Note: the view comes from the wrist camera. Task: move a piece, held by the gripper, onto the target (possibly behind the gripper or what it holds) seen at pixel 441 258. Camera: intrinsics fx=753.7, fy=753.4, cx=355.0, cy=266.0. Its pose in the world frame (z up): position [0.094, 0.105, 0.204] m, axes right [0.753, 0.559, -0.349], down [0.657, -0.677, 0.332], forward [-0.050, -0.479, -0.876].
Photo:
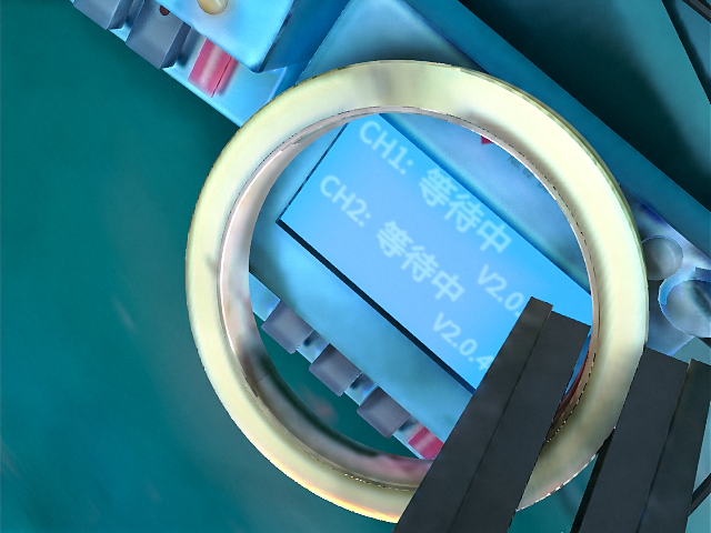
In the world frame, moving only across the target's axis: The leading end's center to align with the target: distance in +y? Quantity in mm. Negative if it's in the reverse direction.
4.8
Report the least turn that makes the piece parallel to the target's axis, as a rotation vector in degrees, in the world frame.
[6, 4, 0]
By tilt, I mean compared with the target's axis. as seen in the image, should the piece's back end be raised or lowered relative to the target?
it should be lowered.
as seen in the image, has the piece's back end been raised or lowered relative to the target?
it's been raised.
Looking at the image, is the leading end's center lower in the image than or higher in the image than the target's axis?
lower
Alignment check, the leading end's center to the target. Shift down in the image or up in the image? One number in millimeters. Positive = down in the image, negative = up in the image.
-3.5
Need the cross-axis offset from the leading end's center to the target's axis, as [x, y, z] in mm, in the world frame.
[0.6, 4.8, 0.0]
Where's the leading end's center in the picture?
(408, 293)
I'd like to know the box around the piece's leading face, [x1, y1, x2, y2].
[212, 63, 648, 498]
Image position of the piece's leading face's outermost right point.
(646, 326)
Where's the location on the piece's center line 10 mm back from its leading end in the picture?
(394, 306)
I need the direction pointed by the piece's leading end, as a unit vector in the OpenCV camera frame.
[0.34, -0.22, 0.91]
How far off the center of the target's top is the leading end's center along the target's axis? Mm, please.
14.3 mm
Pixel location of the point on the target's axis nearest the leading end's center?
(424, 280)
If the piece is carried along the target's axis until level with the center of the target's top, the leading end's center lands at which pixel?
(426, 270)
